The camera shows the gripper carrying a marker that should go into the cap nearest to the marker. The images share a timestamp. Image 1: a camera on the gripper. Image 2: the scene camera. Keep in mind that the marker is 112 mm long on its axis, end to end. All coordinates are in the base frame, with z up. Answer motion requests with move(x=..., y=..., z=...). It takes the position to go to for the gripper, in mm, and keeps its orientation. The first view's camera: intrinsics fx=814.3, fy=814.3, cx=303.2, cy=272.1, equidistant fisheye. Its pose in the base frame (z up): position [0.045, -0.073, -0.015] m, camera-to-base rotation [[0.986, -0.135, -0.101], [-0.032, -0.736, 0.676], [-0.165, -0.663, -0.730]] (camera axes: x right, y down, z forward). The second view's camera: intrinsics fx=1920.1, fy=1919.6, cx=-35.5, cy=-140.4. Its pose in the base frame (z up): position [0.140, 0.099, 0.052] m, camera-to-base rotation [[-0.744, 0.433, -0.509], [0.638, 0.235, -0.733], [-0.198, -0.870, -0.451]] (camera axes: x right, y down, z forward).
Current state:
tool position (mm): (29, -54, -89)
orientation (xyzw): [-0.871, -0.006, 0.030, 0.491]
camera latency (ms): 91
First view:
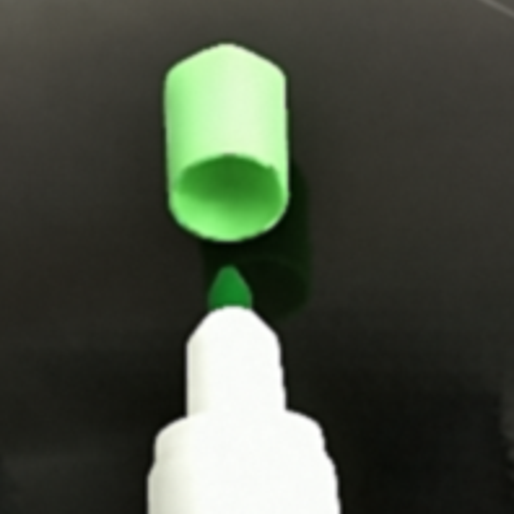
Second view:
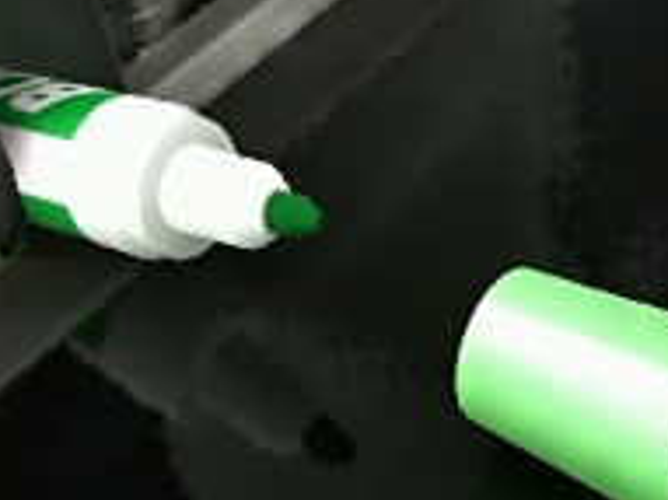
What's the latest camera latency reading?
91 ms
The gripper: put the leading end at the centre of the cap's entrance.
move(x=27, y=-34, z=-96)
